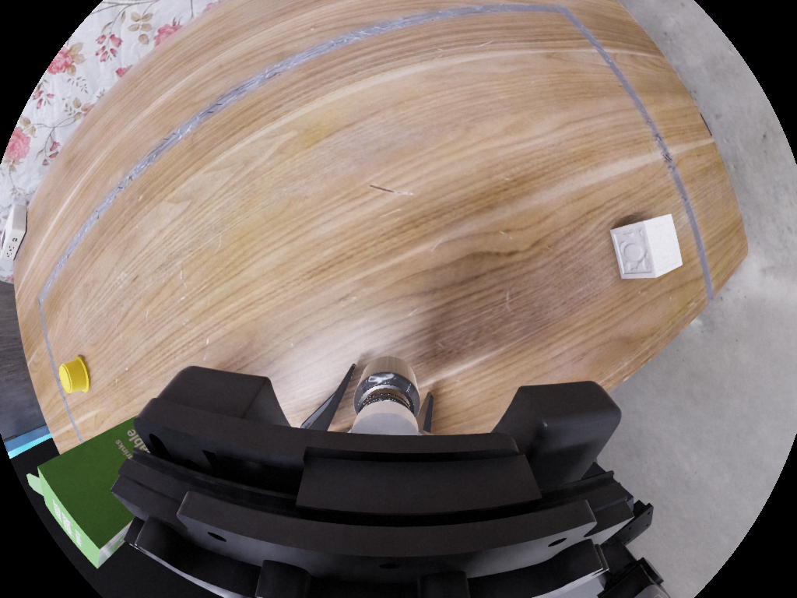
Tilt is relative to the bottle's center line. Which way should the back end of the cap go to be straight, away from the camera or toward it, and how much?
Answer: Away from the camera, 4.2 degrees.
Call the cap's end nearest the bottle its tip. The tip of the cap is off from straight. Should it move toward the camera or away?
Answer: toward
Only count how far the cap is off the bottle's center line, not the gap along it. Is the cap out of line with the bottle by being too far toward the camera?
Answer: No
